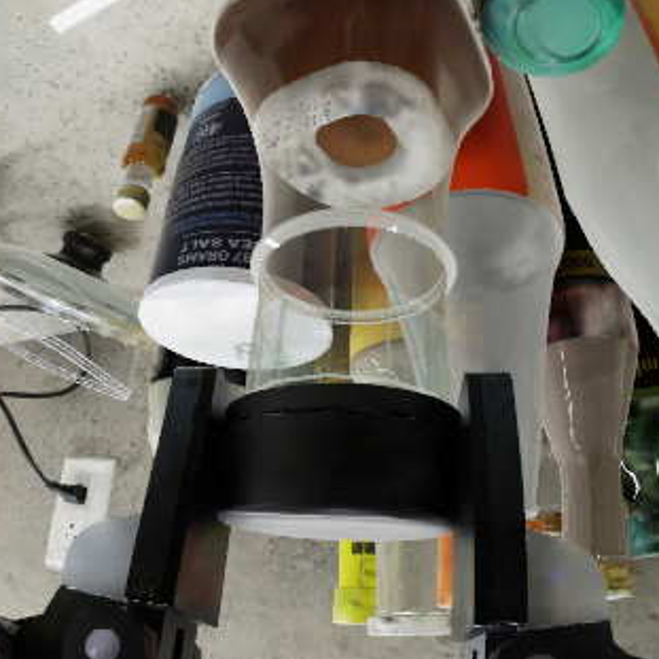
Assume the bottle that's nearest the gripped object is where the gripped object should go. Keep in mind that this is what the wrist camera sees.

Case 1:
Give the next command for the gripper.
It's lined up and straight, so push it straight on.
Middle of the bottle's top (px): (345, 412)
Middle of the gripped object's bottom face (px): (343, 422)
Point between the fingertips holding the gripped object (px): (343, 396)
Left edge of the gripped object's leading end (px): (226, 416)
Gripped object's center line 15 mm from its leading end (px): (338, 511)
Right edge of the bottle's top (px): (447, 416)
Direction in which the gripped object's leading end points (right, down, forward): [0.09, -0.87, 0.49]
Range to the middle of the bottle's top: 9.4 cm
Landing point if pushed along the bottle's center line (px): (344, 412)
